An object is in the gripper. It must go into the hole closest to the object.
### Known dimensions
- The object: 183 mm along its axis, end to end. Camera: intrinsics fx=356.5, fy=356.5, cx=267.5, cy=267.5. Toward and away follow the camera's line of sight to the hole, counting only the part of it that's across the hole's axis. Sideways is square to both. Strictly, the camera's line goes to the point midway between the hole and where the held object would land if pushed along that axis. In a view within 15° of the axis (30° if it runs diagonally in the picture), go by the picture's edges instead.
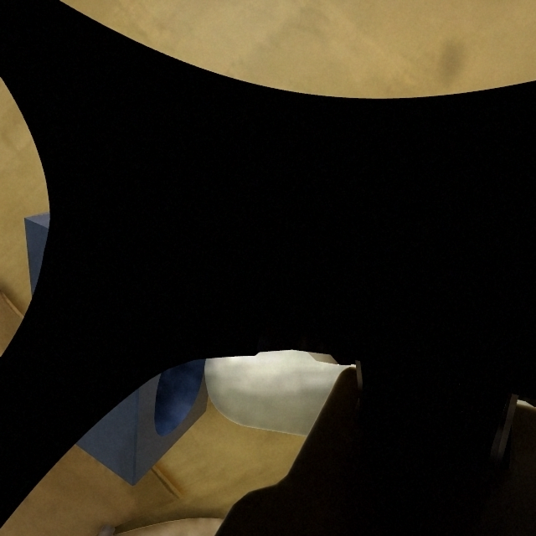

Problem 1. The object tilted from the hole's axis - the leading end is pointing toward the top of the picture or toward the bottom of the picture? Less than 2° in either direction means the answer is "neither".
down
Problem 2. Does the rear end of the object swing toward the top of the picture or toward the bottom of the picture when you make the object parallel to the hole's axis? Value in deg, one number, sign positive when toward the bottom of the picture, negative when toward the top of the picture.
+18.4
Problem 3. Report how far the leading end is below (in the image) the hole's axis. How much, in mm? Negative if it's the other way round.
-6.2
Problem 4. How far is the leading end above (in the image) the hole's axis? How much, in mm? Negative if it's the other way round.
+6.2
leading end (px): (207, 372)
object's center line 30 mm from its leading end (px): (307, 383)
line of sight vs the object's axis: 66.4°
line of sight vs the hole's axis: 64.6°
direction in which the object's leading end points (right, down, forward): [-0.96, -0.03, 0.27]
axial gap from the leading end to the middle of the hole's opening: 4.6 mm
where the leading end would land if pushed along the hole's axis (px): (195, 365)
